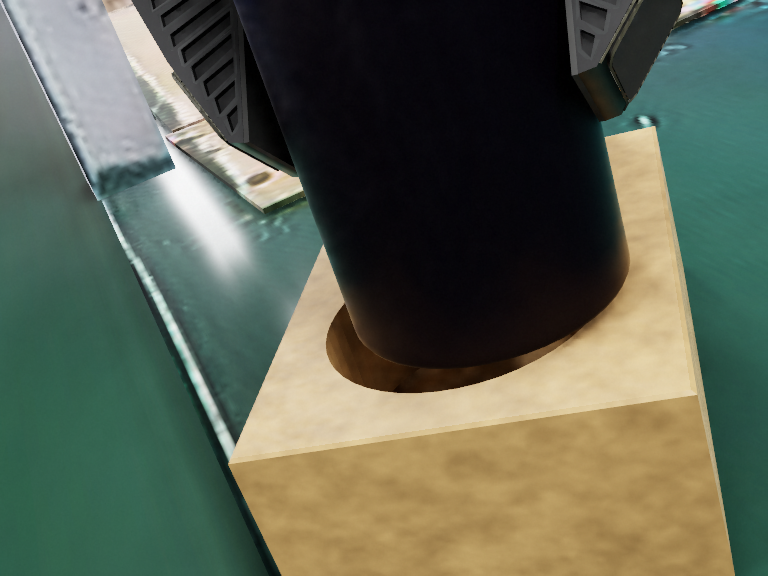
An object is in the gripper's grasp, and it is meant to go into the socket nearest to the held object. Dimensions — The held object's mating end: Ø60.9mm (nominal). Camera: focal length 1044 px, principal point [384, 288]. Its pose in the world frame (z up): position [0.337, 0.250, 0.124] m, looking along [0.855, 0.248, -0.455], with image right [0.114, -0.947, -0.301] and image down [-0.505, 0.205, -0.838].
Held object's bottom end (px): [489, 286]
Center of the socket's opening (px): [462, 303]
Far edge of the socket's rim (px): [445, 243]
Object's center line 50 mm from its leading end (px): [425, 70]
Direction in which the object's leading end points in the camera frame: [0.29, 0.84, 0.45]
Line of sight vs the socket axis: 61°
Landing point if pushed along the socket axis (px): [491, 294]
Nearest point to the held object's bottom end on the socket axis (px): [460, 296]

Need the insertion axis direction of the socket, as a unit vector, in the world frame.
[0.00, 0.00, -1.00]

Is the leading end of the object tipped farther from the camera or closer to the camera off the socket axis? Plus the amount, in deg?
0°

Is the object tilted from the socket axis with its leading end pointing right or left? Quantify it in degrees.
Left, 1°

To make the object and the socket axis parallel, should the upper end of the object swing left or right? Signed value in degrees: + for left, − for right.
1

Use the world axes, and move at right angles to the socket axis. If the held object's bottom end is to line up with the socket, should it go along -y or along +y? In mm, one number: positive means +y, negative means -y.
6.4
